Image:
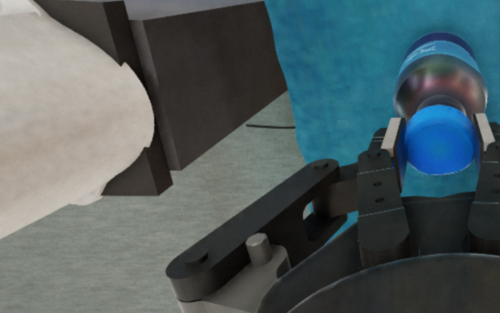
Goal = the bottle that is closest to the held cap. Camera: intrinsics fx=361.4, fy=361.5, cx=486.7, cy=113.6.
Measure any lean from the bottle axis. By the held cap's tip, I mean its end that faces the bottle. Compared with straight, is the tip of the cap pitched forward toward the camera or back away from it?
The tip is pitched forward toward the camera.

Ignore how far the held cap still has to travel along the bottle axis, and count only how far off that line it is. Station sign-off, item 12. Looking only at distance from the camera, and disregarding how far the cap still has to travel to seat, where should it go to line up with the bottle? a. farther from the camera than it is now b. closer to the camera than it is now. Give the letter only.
a
